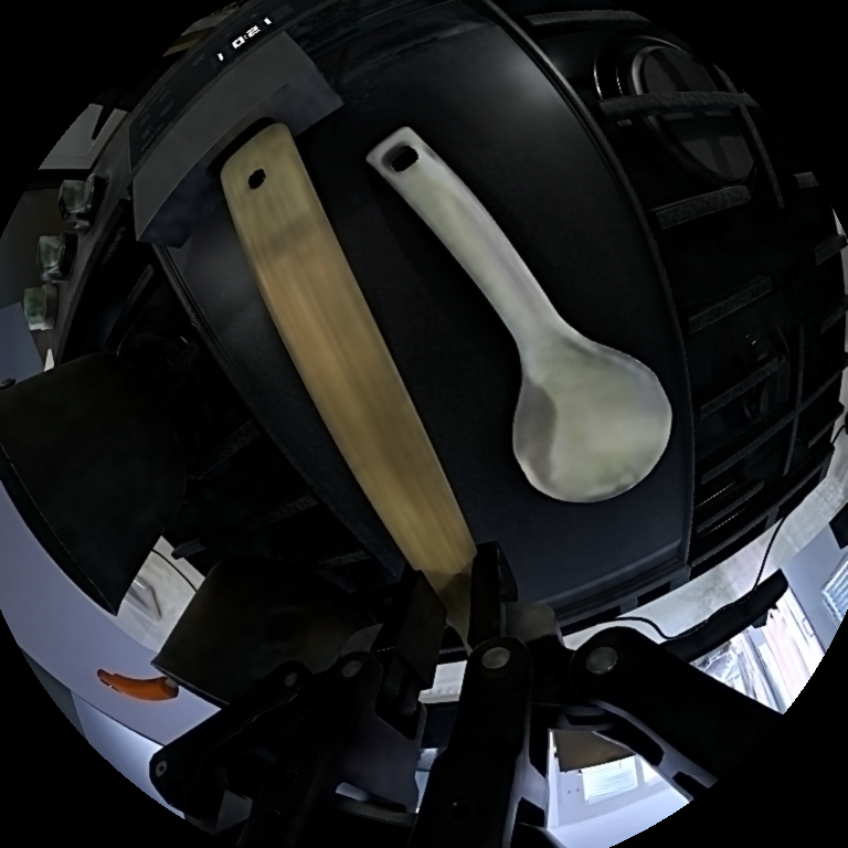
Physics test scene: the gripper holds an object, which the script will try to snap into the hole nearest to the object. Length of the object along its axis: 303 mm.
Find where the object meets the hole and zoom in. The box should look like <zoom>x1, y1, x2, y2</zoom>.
<zoom>170, 60, 560, 450</zoom>
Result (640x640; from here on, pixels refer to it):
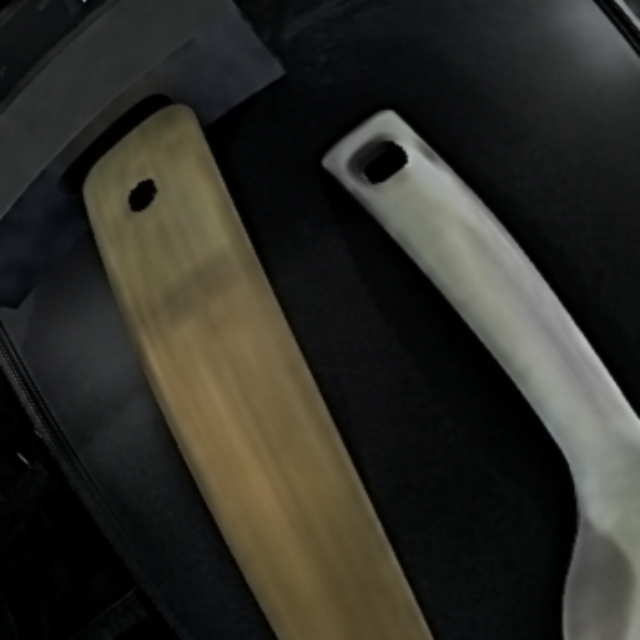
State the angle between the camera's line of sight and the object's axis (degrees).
42°
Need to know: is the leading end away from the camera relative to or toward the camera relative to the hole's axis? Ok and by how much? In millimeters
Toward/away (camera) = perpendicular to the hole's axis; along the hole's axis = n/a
Away, 0.2 mm
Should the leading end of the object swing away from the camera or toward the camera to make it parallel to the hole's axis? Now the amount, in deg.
Away, 5°
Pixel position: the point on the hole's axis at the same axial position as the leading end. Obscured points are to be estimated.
x=113, y=150
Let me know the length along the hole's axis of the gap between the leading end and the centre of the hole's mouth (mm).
2.4 mm
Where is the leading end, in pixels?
x=131, y=143
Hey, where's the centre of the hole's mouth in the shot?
x=111, y=144
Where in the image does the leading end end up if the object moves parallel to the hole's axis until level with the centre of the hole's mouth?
x=129, y=136
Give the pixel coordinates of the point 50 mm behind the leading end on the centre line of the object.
x=212, y=339
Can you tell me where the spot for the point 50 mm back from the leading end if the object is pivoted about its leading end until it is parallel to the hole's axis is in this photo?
x=208, y=327
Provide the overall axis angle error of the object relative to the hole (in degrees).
5°
